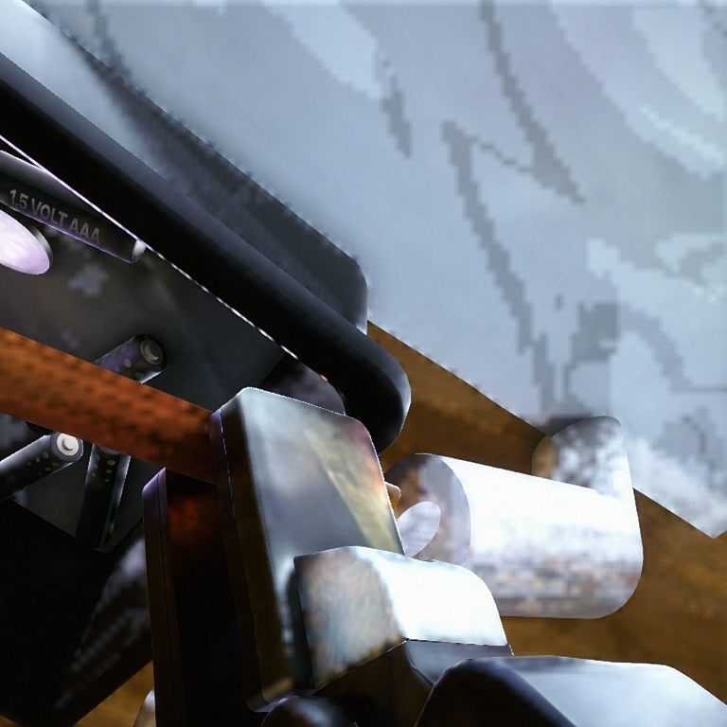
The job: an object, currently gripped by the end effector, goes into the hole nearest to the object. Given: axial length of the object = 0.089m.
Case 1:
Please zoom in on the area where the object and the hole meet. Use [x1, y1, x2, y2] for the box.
[140, 310, 540, 710]
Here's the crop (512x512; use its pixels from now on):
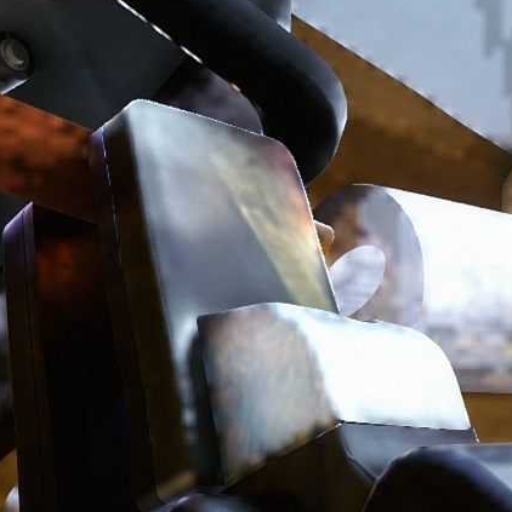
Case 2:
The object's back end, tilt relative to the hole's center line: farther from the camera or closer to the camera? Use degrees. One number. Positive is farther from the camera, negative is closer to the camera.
2
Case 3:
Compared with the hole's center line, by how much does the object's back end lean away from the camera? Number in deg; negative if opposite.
2
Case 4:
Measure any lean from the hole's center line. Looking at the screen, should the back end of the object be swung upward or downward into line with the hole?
downward
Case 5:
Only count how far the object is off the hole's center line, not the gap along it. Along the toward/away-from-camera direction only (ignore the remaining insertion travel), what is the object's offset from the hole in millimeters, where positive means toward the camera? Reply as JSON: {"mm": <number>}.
{"mm": 3}
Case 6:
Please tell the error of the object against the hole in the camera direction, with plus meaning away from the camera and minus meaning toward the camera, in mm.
-3 mm
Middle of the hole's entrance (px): (349, 282)
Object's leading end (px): (305, 256)
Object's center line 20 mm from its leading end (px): (172, 207)
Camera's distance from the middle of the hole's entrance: 12.8 cm
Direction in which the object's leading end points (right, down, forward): [0.75, 0.38, 0.54]
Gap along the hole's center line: 11 mm
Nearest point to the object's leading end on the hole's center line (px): (288, 274)
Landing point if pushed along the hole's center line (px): (367, 265)
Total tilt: 9 deg
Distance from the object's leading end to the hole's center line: 4 mm
